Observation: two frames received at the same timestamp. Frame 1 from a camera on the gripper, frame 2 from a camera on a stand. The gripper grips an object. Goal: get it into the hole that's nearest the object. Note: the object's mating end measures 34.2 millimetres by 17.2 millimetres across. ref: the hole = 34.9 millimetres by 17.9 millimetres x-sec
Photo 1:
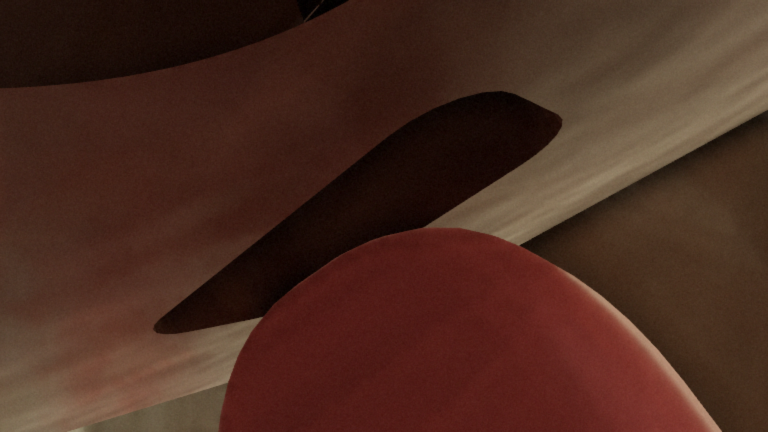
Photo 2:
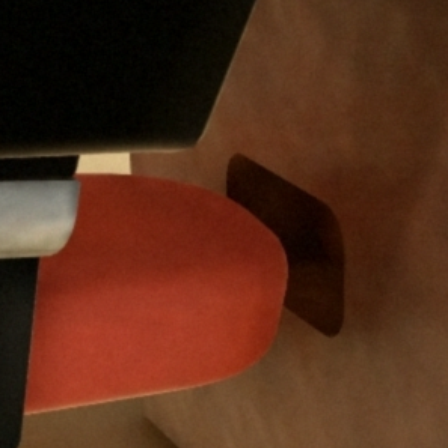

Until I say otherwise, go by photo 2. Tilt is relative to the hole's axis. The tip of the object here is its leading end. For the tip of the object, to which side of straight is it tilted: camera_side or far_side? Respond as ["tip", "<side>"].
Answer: ["tip", "far_side"]
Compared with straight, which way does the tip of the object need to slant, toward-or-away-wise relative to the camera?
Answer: Toward the camera
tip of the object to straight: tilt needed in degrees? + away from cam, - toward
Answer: -8°
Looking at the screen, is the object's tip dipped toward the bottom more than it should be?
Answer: Yes
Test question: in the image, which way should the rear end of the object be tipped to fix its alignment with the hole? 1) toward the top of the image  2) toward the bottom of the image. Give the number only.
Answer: 2
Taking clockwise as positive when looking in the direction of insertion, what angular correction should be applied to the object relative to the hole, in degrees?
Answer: -10°
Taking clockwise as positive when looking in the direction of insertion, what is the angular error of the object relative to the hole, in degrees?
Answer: 10°
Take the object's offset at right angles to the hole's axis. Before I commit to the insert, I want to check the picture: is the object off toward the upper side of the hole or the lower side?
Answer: It's off toward the lower side in the picture.
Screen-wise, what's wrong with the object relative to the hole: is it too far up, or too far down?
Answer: It's too far down on the screen.
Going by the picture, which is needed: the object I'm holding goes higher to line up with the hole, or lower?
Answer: higher
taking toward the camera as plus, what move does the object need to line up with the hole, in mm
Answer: +5.3 mm
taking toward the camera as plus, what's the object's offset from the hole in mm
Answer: -5.3 mm
